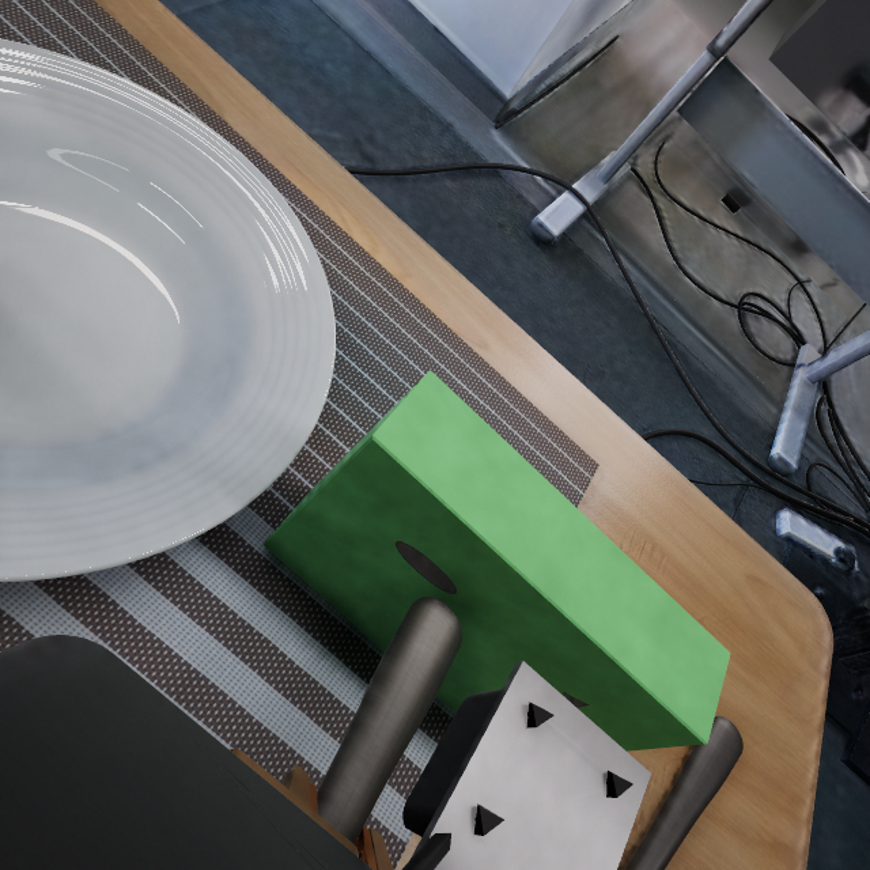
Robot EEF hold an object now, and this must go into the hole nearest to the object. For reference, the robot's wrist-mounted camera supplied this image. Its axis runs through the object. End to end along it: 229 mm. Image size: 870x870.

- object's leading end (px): (446, 606)
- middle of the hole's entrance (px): (425, 567)
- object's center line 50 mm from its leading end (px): (372, 744)
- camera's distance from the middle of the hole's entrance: 21.6 cm
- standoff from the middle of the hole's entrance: 3.7 mm
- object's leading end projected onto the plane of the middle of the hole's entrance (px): (451, 597)
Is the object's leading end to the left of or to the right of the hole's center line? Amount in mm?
right, 11.7 mm
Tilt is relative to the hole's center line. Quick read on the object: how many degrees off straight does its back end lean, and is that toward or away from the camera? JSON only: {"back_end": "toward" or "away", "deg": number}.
{"back_end": "toward", "deg": 10.4}
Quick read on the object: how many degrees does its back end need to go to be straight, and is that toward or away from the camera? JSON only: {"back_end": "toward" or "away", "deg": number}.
{"back_end": "away", "deg": 10.4}
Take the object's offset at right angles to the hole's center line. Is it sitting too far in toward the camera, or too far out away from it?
Too far out away from it
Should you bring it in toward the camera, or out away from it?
In toward the camera
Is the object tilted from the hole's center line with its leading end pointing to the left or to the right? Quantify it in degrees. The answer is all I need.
left, 2.3 degrees
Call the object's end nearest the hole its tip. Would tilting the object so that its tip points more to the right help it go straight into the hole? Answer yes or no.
yes
